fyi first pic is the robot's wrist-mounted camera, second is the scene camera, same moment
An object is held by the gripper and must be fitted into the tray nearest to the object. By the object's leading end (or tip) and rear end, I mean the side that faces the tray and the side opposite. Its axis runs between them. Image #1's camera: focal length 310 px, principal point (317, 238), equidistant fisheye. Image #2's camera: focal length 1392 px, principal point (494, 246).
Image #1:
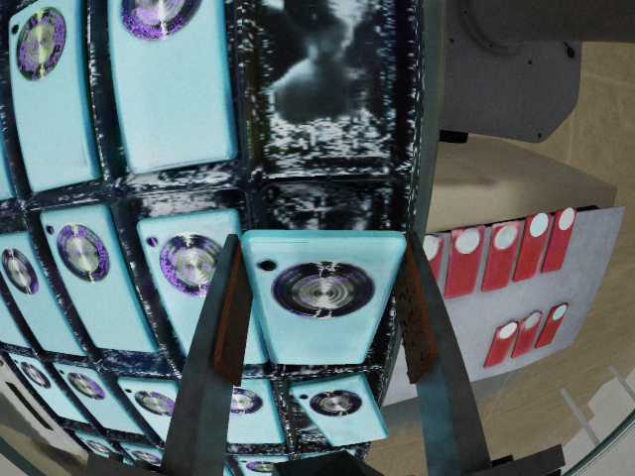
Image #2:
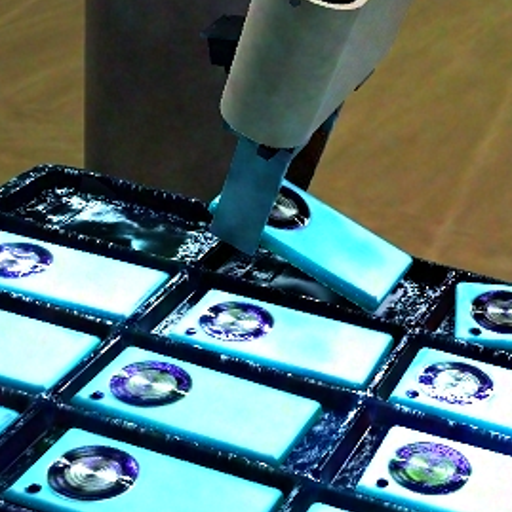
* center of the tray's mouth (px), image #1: (333, 296)
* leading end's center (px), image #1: (320, 311)
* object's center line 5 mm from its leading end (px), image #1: (320, 320)
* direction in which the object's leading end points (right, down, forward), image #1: [-0.01, -0.72, 0.70]
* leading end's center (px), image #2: (311, 239)
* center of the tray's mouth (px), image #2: (327, 268)
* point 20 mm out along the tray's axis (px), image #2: (330, 236)
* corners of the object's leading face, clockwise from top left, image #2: (205, 211), (253, 168), (411, 266), (372, 315)
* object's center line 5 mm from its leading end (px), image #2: (314, 233)
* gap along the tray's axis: 20 mm
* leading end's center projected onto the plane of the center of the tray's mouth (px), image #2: (308, 271)
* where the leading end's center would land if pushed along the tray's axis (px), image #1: (316, 286)
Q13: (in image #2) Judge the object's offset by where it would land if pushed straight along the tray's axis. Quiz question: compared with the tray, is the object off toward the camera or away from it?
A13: Toward it
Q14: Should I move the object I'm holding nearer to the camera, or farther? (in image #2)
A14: I should move it farther.
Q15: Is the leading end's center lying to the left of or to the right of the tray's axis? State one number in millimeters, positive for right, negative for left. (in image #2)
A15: -10
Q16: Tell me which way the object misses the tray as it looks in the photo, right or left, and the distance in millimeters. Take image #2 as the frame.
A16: Left, 10 millimeters
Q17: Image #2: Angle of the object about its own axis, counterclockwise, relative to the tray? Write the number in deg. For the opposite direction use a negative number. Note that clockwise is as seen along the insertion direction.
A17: -1.4
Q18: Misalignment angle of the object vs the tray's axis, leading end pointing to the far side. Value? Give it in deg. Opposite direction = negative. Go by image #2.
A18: 11.0
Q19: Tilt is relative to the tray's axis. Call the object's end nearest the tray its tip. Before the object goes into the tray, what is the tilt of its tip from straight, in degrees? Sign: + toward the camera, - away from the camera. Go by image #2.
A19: -11.0°
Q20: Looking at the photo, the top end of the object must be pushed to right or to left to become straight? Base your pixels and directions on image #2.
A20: left
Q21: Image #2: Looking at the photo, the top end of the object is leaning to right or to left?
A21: right
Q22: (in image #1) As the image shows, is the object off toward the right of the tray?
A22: No
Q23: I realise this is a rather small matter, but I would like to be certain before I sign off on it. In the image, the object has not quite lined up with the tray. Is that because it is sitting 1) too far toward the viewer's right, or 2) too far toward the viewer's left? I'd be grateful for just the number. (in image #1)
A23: 2
